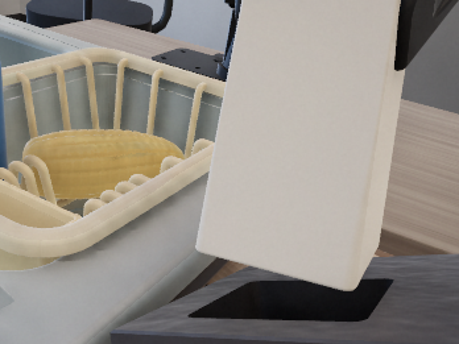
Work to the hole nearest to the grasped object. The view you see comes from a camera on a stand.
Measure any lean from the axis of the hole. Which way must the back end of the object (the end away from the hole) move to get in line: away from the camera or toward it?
Away from the camera
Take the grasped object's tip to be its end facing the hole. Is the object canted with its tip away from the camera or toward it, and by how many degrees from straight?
Tip away from the camera, 14°
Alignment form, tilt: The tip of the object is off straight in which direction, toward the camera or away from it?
The tip is off straight by 14° away from the camera.
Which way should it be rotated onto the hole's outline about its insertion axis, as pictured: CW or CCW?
CW
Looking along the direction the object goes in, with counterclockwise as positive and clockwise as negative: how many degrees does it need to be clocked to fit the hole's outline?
-2°
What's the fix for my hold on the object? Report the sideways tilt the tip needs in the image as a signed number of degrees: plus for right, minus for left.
14°
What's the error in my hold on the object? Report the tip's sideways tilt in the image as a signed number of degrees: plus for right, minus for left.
-14°
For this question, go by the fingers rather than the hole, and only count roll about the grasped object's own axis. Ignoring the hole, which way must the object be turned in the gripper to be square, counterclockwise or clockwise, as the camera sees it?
It must be turned clockwise in the gripper.
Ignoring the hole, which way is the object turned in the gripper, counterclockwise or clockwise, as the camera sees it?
It's turned counterclockwise in the gripper.
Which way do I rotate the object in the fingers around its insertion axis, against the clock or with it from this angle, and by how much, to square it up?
With the clock, 3°
